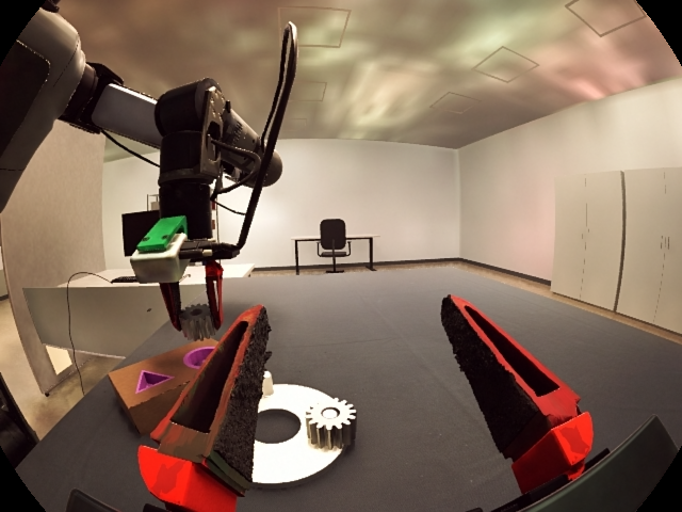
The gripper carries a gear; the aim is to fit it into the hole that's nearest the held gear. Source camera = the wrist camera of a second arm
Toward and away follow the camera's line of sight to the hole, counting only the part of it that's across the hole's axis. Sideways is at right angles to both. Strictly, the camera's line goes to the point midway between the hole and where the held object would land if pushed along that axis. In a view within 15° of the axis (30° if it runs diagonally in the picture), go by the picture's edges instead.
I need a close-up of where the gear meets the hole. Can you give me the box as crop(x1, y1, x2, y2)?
crop(140, 280, 250, 390)
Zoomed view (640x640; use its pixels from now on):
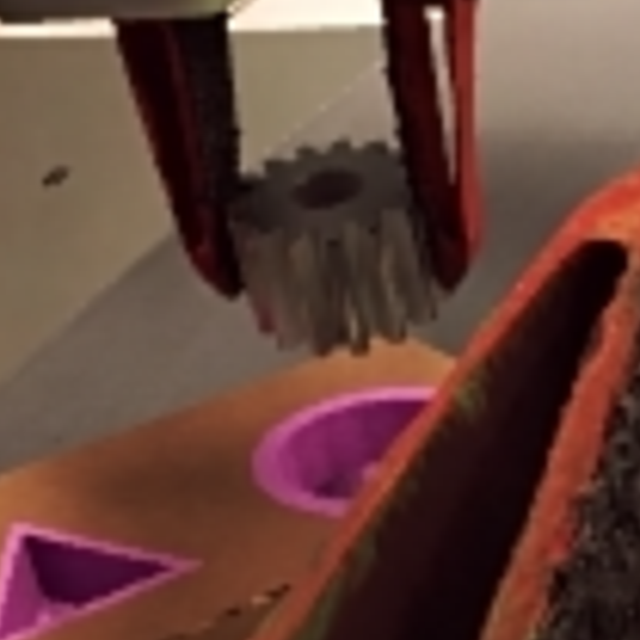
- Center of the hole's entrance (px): (381, 446)
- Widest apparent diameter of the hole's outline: 213 px
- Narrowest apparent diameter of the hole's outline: 99 px
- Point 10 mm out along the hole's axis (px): (372, 403)
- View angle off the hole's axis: 64 degrees
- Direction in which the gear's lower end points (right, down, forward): [-0.02, 0.95, 0.31]
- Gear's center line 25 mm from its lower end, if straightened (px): (333, 179)
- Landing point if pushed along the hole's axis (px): (383, 445)
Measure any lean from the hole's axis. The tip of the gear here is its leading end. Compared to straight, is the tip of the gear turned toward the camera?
No
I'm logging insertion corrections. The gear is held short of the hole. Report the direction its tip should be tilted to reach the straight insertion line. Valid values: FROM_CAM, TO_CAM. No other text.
TO_CAM
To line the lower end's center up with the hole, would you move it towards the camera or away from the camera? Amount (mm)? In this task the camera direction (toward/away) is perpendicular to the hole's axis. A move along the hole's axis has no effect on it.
Hard to tell from this view: somewhere between 9.0 mm towards and 3.0 mm away. A closer look or another angle would help.
